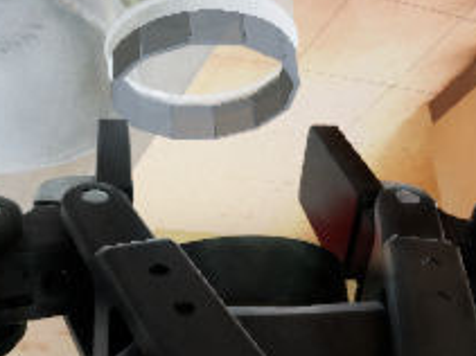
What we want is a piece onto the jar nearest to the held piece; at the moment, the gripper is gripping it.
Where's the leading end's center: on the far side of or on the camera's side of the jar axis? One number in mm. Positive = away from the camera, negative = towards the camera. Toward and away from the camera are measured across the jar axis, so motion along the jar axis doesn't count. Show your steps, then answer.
Leading end at [228, 288], jar at [204, 95]
Gap along the axis ≈ 43.9 mm
Pushed straight on, it lands at [216, 112]
Its miss has a component of 17.3 px away from the camera
Scale that way ≈ 2.14 px/mm
Offset = 17.3 / 2.14 = 8.1 mm
Final answer: 8.1
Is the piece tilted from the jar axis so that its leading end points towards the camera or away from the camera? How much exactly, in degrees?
7° away
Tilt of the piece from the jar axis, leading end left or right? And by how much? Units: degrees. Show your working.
Leading end at [228, 288]
10 mm back along its center line: [231, 331]
If it were straight, that would be at [230, 333]
The difference has a component of 0.9 px right
At about 4.76 px/mm, that's 0.9 / 4.76 = 0.2 mm
Its back end leans asin(0.2 / 10) = 1° that way, so its leading end points left
Final answer: 1° left
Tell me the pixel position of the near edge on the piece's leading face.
[226, 235]
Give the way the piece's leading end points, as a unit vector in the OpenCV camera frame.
[0.01, -0.77, 0.63]
